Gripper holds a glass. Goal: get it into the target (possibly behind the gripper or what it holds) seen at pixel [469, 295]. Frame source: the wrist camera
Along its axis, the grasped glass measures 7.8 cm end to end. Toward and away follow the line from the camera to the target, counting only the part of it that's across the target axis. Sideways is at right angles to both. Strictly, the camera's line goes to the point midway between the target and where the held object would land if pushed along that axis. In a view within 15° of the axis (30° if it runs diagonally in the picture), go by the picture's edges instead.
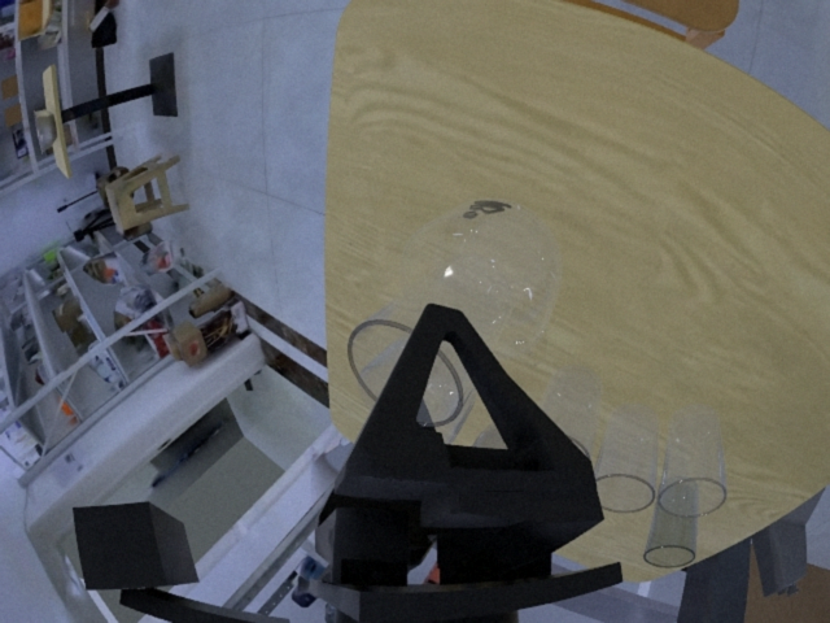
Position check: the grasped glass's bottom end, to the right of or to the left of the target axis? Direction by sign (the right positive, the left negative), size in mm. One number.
0.5

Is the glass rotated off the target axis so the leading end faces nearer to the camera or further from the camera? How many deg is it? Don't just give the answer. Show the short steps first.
If it were straight, the glass would be seen about 37° from end-on
It's seen about 36° from end-on
Its rear end leans 37 - 36 = 1° nearer to the camera, so its leading end points further from the camera
Answer: Further, 1°

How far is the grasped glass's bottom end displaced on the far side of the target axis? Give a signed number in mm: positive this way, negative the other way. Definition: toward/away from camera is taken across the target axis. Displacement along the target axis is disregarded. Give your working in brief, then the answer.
Leading end at (474, 290), target at (469, 295)
Gap along the axis ≈ 2.5 mm
Pushed straight in, it lands at (476, 288)
Its miss has a component of 9.7 px nearer to the camera
Scale that way ≈ 1.4 px/mm
Offset = 9.7 / 1.4 = 6.9 mm
Answer: -6.9

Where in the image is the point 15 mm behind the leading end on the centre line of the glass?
(463, 303)

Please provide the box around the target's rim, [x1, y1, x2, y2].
[402, 219, 547, 359]

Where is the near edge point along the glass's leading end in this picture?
(498, 262)

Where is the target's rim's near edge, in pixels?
(515, 240)

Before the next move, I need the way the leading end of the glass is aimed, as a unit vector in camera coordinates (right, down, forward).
[0.50, -0.50, 0.71]
